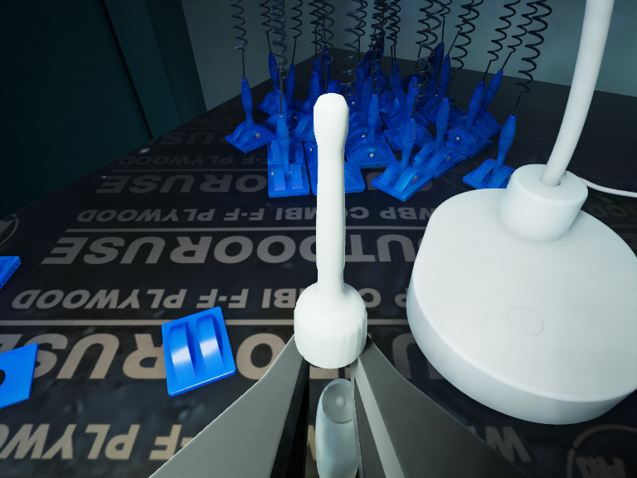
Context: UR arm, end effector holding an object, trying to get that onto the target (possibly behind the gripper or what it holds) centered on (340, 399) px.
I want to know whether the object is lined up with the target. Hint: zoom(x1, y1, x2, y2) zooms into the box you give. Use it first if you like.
zoom(250, 190, 500, 440)
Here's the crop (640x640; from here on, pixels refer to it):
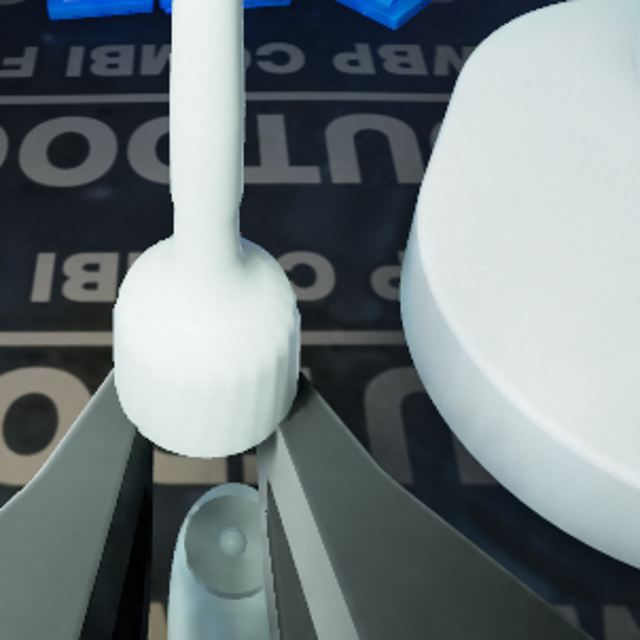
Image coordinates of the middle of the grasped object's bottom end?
(206, 374)
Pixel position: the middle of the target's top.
(233, 537)
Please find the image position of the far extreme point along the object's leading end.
(209, 300)
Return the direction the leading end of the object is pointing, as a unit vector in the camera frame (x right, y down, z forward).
[0.02, 0.75, 0.66]
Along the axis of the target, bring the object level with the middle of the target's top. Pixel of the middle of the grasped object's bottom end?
(204, 570)
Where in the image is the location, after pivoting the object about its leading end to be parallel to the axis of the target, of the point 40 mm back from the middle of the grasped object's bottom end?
(208, 60)
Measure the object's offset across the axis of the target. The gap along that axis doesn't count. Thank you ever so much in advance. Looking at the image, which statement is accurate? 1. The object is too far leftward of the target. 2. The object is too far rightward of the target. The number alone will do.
1
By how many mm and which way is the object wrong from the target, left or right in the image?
3.7 mm left
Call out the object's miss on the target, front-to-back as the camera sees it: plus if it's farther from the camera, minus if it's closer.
-4.6 mm
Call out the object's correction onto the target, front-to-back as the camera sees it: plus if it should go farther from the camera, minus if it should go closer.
+4.6 mm
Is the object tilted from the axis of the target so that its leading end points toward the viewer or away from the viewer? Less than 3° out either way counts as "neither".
neither
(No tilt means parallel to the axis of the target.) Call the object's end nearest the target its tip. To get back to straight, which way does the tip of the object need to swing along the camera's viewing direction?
Away from the camera
